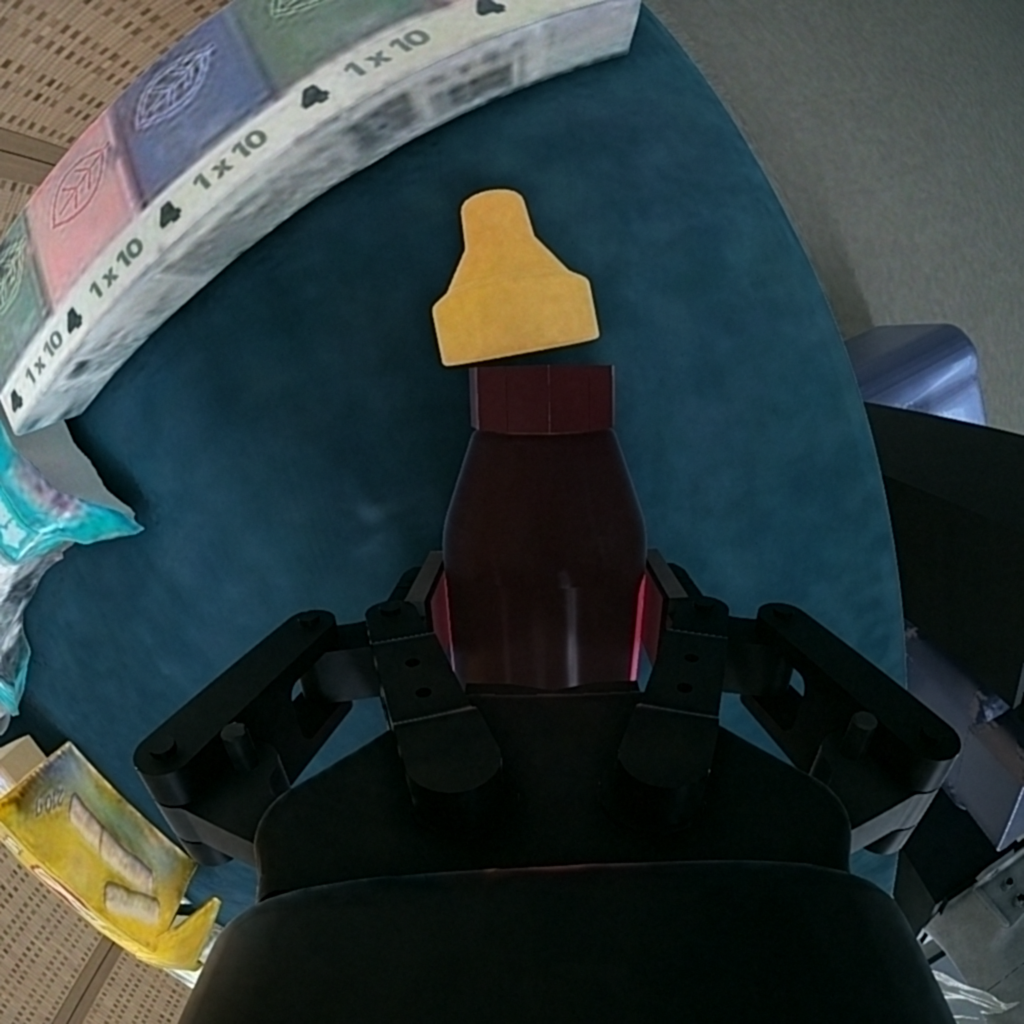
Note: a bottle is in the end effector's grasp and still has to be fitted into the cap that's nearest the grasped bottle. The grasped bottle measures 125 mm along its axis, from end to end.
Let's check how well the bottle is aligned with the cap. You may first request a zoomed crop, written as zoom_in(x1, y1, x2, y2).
zoom_in(240, 240, 770, 770)
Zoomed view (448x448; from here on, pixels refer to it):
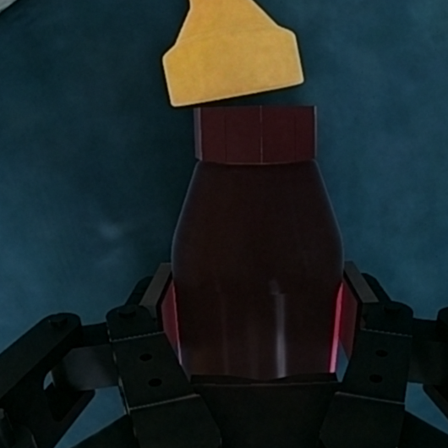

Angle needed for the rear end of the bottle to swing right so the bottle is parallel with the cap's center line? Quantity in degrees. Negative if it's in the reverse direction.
9

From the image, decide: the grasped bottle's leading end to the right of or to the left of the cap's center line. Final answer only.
Right

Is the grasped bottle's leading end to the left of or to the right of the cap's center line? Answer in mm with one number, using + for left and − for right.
-4.7

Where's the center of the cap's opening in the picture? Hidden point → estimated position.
x=237, y=93

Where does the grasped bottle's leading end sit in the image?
x=255, y=106

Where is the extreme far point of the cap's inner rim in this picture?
x=239, y=95

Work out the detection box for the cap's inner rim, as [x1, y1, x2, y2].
[179, 83, 296, 105]

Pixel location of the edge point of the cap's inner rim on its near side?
x=236, y=91

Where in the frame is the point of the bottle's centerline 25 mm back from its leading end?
x=256, y=186

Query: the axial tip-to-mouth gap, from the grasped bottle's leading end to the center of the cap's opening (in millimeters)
5.0 mm

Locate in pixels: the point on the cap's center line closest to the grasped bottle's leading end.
x=240, y=108
